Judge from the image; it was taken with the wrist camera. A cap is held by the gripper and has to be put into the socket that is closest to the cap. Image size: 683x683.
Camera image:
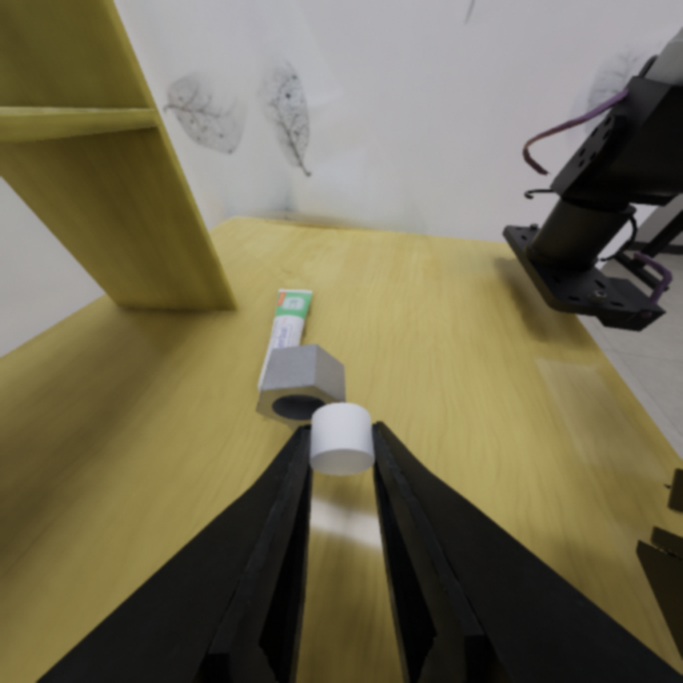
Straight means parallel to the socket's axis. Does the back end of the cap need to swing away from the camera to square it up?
Yes

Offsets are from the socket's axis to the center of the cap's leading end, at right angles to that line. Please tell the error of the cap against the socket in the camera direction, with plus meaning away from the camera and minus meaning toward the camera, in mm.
-10.2 mm

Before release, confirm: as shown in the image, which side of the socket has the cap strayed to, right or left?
Right

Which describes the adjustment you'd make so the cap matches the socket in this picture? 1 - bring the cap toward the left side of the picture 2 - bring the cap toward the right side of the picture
1

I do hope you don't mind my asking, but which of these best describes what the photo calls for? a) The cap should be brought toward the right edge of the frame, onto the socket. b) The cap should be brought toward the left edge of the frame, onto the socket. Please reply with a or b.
b
